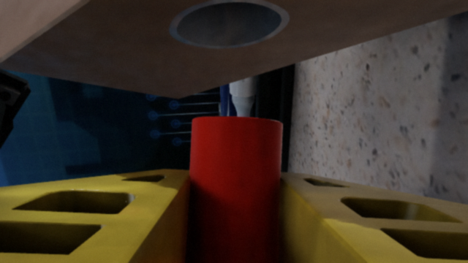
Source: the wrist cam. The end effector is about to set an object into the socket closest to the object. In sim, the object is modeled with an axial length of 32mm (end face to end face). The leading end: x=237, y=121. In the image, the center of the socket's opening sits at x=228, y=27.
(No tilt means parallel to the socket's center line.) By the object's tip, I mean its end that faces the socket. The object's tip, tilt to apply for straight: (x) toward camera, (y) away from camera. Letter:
y

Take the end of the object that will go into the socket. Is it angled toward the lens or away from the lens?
Toward the lens

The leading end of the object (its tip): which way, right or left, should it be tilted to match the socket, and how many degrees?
Left, 8°

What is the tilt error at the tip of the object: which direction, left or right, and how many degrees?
Right, 8°

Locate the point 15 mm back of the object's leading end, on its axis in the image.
x=233, y=209

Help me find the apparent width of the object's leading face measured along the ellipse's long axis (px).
91

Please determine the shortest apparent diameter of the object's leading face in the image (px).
9

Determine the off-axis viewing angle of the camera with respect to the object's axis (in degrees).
84

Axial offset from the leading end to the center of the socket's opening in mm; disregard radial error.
16.9 mm

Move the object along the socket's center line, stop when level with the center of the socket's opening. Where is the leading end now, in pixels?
x=229, y=28

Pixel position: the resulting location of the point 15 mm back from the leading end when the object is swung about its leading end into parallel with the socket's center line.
x=245, y=209
